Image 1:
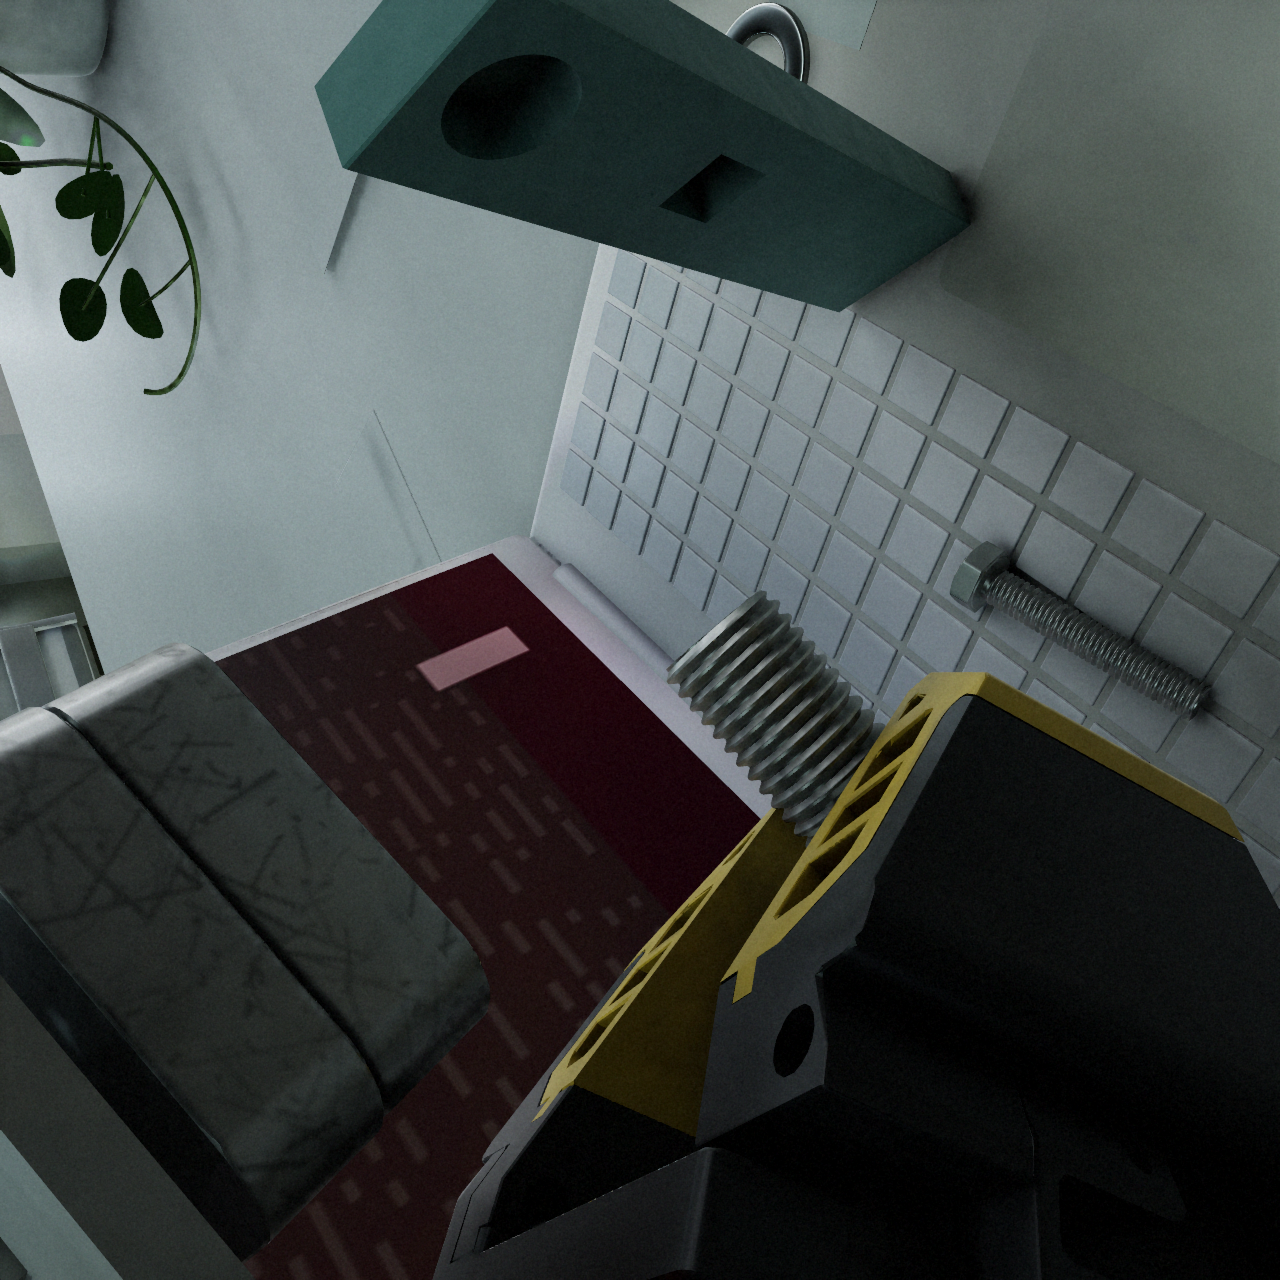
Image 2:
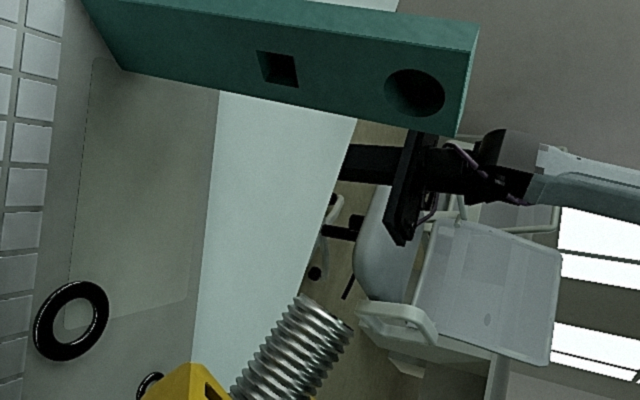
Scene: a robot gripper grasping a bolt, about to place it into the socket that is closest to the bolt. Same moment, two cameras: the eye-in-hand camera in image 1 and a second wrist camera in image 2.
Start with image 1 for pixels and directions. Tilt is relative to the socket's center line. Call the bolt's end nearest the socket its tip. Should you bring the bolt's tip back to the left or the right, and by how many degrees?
The right, 20°
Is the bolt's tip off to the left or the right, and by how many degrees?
The left, 20°
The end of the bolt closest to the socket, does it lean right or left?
It leans left.
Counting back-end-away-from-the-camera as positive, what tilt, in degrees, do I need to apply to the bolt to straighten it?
-7 degrees
